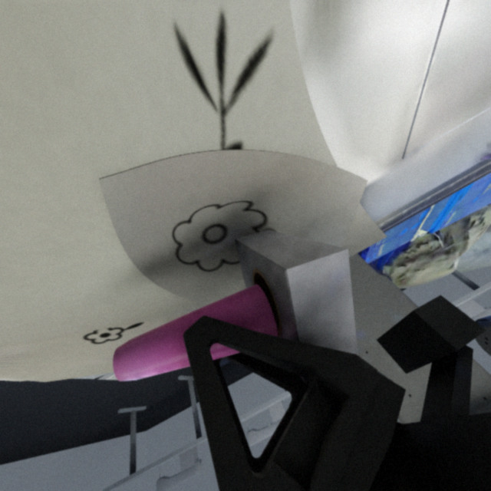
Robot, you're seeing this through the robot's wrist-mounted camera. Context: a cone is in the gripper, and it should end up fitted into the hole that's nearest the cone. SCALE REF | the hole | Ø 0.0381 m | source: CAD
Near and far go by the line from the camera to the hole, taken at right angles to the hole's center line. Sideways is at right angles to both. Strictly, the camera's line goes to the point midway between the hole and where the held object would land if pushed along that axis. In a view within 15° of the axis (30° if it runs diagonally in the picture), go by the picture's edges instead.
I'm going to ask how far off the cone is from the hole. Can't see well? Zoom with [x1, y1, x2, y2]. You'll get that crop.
[70, 180, 330, 440]
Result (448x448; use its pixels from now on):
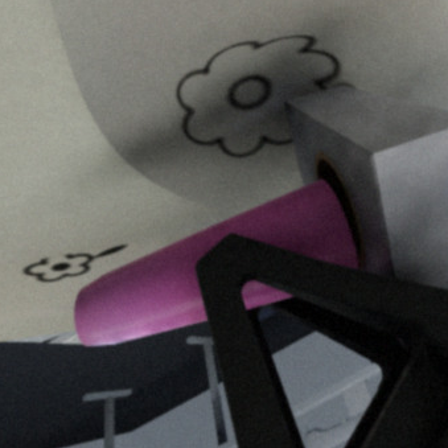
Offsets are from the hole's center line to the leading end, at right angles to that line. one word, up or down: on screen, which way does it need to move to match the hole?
up
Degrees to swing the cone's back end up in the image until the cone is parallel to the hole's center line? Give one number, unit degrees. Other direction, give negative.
-1
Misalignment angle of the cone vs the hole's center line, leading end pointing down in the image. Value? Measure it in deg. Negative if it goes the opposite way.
1
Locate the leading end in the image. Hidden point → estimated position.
[335, 227]
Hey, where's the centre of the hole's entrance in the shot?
[336, 207]
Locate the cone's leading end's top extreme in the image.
[319, 179]
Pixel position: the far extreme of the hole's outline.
[326, 212]
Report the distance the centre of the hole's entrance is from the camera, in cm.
13.4 cm
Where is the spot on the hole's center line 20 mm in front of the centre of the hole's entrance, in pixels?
[286, 226]
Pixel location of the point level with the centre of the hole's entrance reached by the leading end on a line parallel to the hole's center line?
[343, 224]
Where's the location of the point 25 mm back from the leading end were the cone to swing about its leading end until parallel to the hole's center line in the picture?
[271, 251]
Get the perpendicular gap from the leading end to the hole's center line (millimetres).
6.4
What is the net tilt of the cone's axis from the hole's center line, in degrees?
1
